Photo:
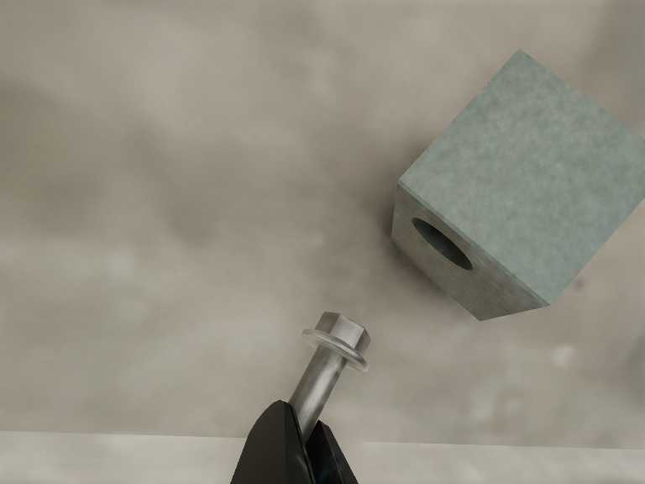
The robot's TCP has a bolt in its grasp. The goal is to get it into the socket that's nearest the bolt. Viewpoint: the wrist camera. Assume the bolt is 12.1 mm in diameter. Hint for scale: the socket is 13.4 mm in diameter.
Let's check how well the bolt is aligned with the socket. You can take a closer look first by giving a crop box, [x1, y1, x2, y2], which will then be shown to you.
[230, 124, 590, 484]
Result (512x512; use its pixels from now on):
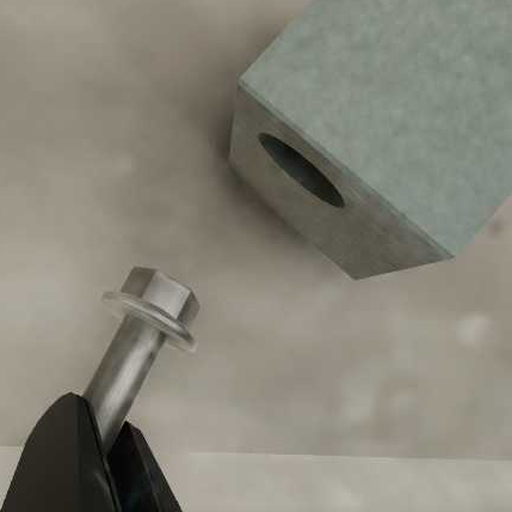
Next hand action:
Tilt the bolt's back end 13° left and 15° away from the camera, pivoting on its leading end. Move the bolt 3 mm right and 4 mm away from the camera. Then slide it straight in.
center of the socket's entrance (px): (300,170)
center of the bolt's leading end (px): (168,284)
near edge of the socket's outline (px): (309,161)
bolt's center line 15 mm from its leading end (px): (104,403)
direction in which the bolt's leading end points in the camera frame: [0.48, -0.81, 0.34]
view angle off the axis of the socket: 78°
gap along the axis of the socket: 21 mm
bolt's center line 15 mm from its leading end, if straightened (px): (79,382)
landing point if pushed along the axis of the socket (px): (288,151)
